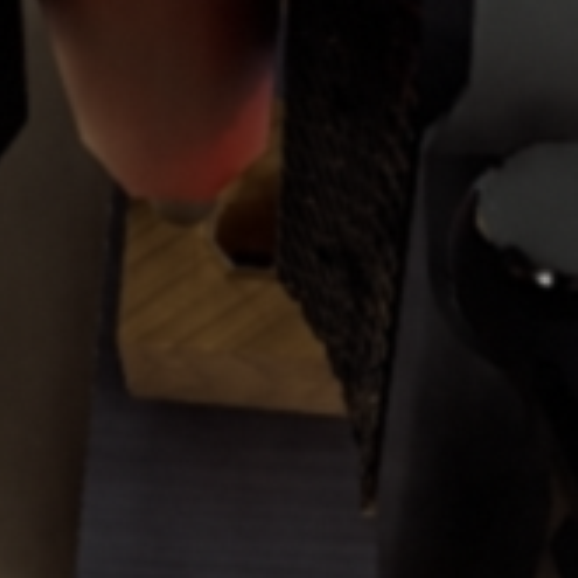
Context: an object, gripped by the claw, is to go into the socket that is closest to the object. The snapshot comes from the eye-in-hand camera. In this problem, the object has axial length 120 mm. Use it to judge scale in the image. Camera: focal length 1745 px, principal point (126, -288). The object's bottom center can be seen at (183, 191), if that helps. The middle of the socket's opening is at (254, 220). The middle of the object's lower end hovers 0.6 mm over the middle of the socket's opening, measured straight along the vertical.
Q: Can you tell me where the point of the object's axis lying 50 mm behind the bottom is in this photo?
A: (173, 82)
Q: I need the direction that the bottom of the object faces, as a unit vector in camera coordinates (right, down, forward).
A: [0.05, 0.45, 0.89]
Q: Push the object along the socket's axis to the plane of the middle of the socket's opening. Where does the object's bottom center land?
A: (183, 192)
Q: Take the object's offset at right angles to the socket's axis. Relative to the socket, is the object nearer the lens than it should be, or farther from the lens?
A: Farther
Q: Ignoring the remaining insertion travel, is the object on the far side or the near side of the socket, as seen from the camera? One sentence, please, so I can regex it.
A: It is on the far side.
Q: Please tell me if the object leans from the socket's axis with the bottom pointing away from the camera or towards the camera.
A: away
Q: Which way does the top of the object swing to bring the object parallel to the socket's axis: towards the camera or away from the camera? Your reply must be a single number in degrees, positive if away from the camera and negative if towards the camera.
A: +4.7
